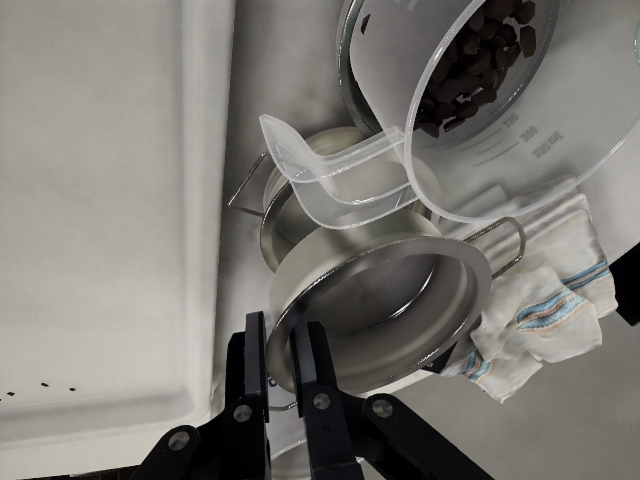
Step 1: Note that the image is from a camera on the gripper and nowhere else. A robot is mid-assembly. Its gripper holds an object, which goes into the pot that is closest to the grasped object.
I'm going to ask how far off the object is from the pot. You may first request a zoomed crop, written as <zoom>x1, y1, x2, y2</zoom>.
<zoom>180, 60, 560, 440</zoom>
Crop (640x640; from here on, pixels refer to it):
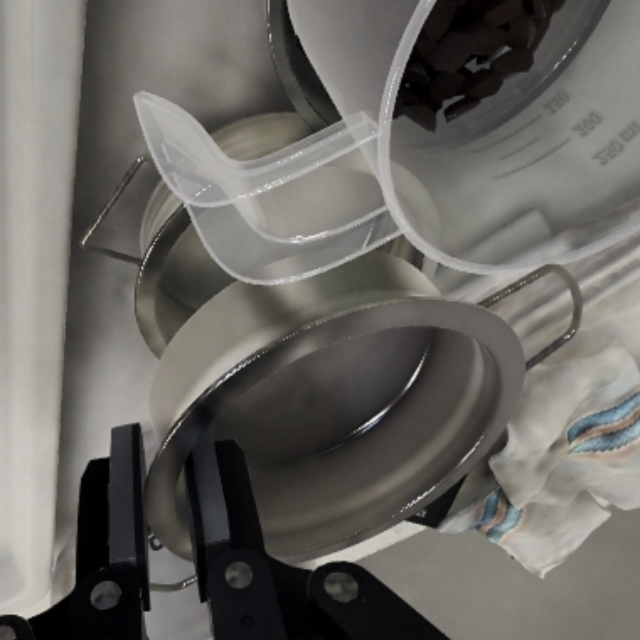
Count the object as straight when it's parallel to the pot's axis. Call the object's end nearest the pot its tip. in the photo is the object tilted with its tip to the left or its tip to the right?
left
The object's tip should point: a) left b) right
b
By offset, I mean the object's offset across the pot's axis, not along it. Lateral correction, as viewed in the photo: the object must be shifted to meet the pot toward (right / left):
Right
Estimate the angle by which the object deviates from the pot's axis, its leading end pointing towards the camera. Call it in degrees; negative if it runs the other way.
0
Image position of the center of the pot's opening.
(293, 290)
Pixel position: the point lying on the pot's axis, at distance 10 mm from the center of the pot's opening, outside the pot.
(303, 311)
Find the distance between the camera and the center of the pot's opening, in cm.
19.7 cm
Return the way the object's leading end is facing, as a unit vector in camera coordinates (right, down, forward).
[-0.31, -0.63, 0.72]
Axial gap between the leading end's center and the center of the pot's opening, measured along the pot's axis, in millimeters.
30.5 mm
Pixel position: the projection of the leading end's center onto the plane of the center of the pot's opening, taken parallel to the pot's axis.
(268, 298)
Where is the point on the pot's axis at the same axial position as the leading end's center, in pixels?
(326, 361)
